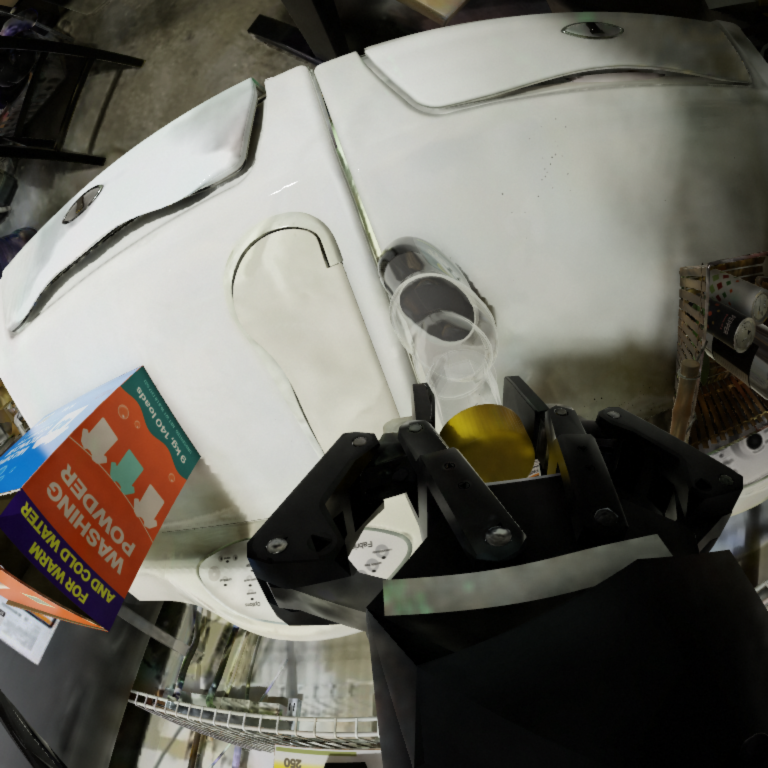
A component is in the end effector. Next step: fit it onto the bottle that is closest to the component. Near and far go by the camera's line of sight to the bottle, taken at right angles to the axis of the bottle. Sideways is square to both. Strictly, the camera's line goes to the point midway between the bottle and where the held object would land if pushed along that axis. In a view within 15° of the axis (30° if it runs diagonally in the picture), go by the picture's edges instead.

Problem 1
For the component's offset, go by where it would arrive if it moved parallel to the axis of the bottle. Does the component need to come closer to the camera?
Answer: Yes.
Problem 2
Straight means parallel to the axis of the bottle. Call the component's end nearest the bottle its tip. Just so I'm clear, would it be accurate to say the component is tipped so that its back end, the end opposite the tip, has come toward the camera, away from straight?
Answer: No
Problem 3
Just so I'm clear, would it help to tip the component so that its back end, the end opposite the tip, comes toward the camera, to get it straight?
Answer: Yes
